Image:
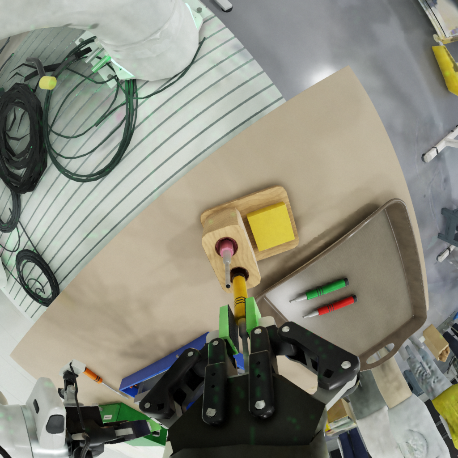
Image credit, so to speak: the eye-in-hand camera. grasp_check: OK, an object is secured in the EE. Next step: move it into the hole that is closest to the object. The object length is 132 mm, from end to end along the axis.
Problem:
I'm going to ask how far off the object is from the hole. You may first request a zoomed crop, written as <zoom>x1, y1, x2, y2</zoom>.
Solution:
<zoom>170, 220, 270, 320</zoom>
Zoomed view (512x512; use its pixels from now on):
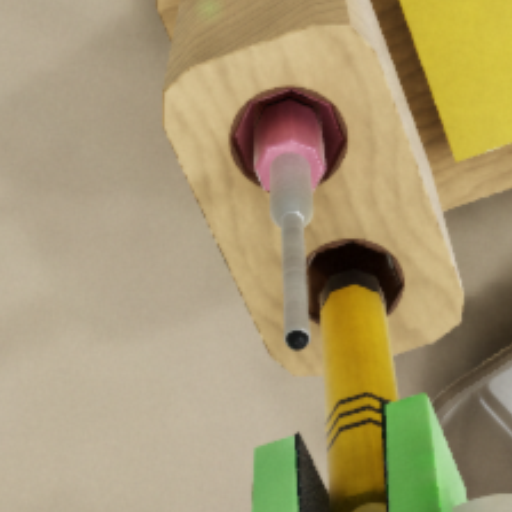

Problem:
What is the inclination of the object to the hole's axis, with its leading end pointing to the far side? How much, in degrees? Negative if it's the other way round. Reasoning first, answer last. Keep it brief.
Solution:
If it were straight, the object would be seen about 34° from end-on
It's seen about 30° from end-on
Its back end leans 34 - 30 = 4° to the near side, so its leading end points to the far side
Answer: +4

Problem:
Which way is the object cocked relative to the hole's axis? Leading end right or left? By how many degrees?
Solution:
1 degree right

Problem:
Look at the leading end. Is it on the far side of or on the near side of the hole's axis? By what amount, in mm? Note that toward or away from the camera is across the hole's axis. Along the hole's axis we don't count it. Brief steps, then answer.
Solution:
Leading end at [351, 294], hole at [349, 286]
Gap along the axis ≈ 2.7 mm
Pushed straight in, it lands at [350, 287]
Its miss has a component of 1.7 px to the far side
Scale that way ≈ 3.79 px/mm
Offset = 1.7 / 3.79 = 0.4 mm
Answer: 0.4 mm to the far side
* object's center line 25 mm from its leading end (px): [357, 356]
